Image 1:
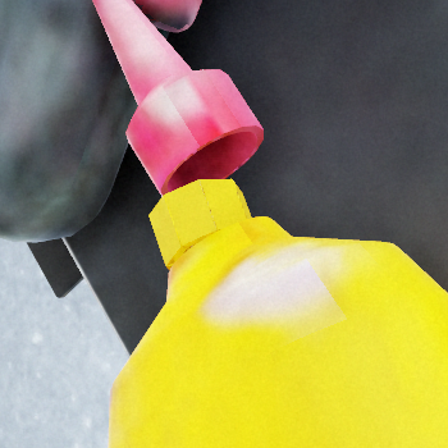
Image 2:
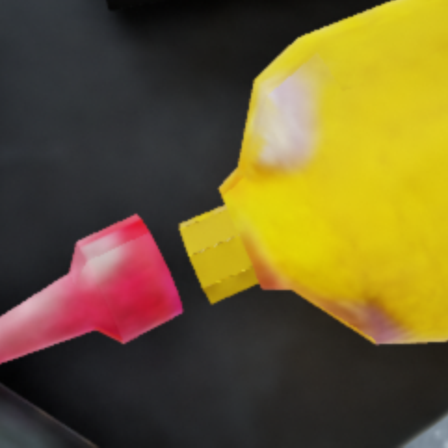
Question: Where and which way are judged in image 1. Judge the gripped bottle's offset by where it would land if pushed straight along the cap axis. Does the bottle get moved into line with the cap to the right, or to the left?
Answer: right
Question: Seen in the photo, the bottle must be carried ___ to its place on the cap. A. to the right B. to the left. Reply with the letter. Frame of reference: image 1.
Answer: A
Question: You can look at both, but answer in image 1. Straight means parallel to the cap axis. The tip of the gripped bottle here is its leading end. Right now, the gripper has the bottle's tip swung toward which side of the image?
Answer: Right
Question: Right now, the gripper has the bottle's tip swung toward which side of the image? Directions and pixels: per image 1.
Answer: Right
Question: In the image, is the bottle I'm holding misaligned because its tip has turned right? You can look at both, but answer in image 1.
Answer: Yes
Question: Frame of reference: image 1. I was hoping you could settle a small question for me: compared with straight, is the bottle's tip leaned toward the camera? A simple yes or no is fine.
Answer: No
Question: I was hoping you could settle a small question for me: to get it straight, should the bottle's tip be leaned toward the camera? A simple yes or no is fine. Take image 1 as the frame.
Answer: Yes
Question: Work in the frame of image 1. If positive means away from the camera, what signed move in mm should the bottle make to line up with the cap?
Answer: +3 mm
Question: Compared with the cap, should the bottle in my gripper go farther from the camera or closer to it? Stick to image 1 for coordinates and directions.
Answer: It should go farther from the camera.
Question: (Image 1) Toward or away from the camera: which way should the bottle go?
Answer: Away from the camera
